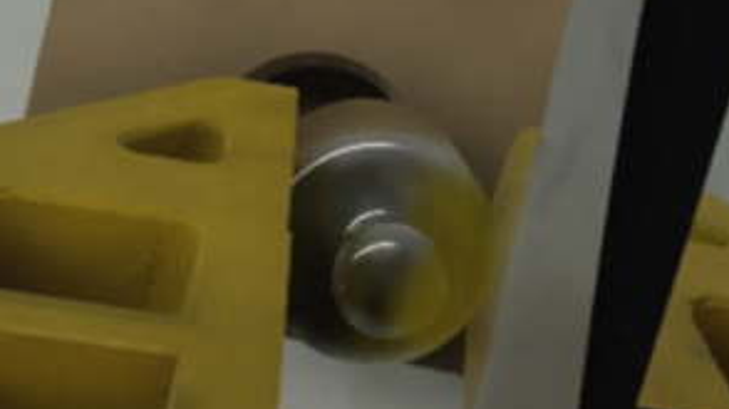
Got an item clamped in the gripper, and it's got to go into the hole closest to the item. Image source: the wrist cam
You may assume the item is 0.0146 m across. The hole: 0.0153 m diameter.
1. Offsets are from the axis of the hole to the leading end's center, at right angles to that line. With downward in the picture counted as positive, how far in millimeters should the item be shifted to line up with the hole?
-3 mm
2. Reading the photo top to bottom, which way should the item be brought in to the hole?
Toward the top
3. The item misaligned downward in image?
Yes
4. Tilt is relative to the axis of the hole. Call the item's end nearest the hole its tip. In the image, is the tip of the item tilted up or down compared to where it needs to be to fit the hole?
up
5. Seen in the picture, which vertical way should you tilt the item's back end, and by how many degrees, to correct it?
Up, 13.3°
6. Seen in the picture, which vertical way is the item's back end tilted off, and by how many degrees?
Down, 13.3°
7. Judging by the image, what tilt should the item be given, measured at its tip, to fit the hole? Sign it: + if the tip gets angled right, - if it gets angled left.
4.6°
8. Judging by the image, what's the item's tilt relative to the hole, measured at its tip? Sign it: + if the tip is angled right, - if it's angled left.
-4.6°
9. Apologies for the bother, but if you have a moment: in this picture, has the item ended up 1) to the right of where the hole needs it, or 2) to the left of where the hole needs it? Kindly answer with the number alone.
1
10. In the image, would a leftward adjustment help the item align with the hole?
Yes
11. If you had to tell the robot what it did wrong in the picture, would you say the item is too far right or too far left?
I'd say it's too far right.
